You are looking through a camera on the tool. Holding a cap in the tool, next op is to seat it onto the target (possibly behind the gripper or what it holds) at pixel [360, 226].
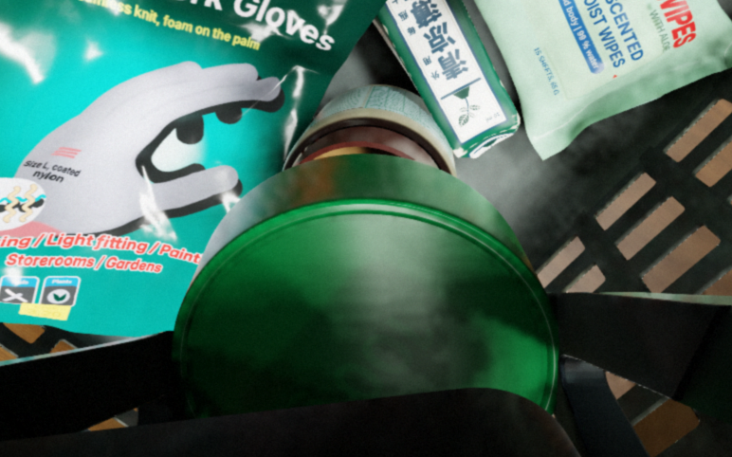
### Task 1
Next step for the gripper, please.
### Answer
Swing the cap's rear end 7° left, pivoting on its leading end. Move the cap 4.6 mm left and 17.6 mm away from the camera. Then guide it straight on.
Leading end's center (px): (360, 311)
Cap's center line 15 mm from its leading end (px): (362, 358)
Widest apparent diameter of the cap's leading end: 335 px
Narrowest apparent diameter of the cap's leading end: 284 px
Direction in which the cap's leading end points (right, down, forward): [0.07, -0.38, 0.92]
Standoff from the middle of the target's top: 76.6 mm
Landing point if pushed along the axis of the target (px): (384, 181)
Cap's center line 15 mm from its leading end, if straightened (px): (352, 357)
